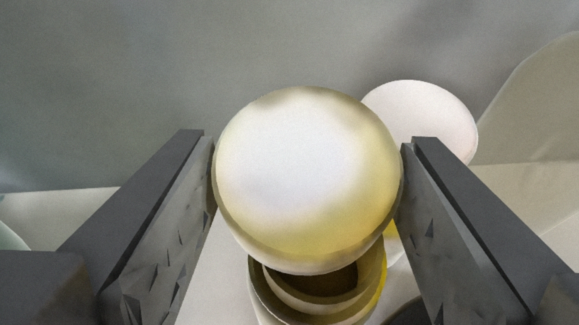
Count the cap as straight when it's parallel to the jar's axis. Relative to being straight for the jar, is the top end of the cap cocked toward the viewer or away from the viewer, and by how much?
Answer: Toward the viewer, 8°
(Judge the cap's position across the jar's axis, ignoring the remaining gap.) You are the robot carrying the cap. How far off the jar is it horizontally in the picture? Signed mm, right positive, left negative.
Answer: -5.0 mm
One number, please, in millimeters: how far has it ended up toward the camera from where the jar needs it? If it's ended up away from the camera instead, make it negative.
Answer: -5.0 mm
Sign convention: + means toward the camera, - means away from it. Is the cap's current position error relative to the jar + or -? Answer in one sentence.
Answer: The error is -.
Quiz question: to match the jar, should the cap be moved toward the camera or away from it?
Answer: Toward it
